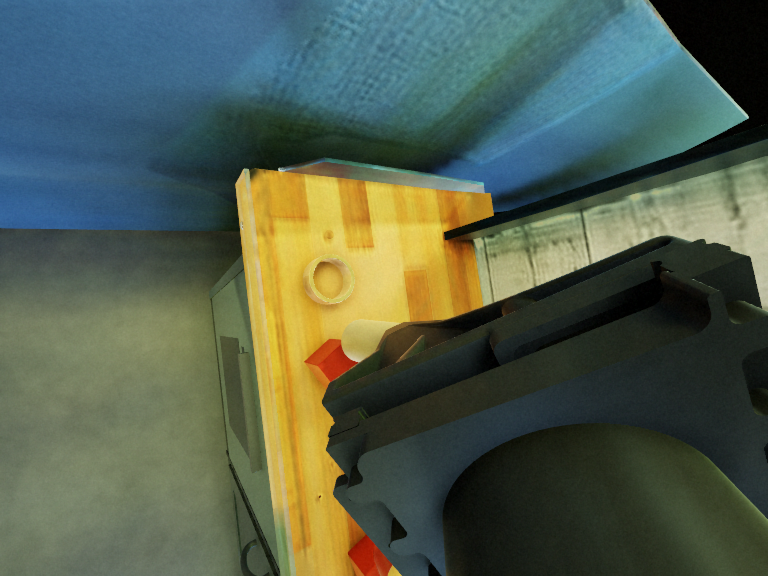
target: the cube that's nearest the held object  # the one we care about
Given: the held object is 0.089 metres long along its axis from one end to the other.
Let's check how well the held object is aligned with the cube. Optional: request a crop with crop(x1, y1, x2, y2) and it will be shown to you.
crop(230, 270, 420, 460)
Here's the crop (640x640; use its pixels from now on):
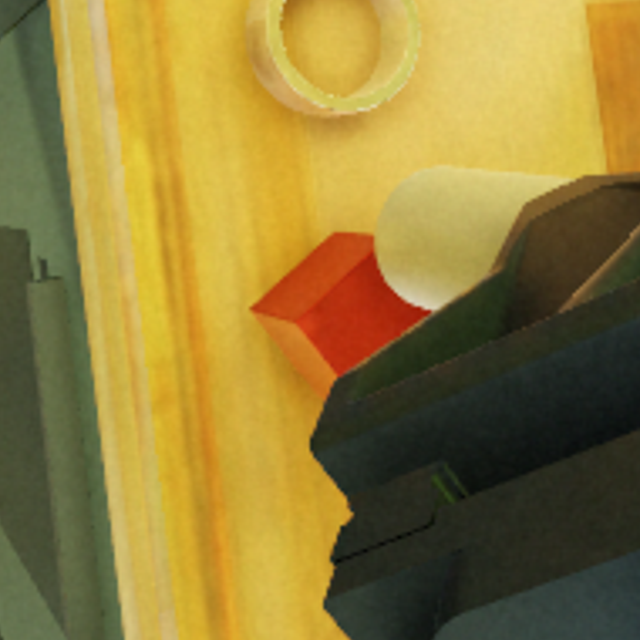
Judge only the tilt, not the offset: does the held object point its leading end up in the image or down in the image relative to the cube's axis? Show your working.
Leading end at (437, 236)
20 mm back along its center line: (486, 246)
If it were straight, that would be at (488, 239)
The difference has a component of 7.8 px down in the image
At about 5.32 px/mm, that's 7.8 / 5.32 = 1.5 mm
Its back end leans asin(1.5 / 20) = 4° that way, so its leading end points up in the image
So: Up
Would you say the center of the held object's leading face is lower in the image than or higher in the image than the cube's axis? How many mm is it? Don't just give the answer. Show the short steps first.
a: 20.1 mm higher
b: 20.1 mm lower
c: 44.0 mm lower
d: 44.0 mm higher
Leading end at (437, 236), cube at (382, 326)
Gap along the axis ≈ 20.6 mm
Pushed straight on, it lands at (392, 233)
Its miss has a component of 93.6 px up in the image
Scale that way ≈ 4.65 px/mm
Offset = 93.6 / 4.65 = 20.1 mm
So: a
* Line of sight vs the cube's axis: 27 deg
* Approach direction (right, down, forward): [-0.55, 0.11, 0.83]
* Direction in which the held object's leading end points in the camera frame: [-0.53, 0.04, 0.85]
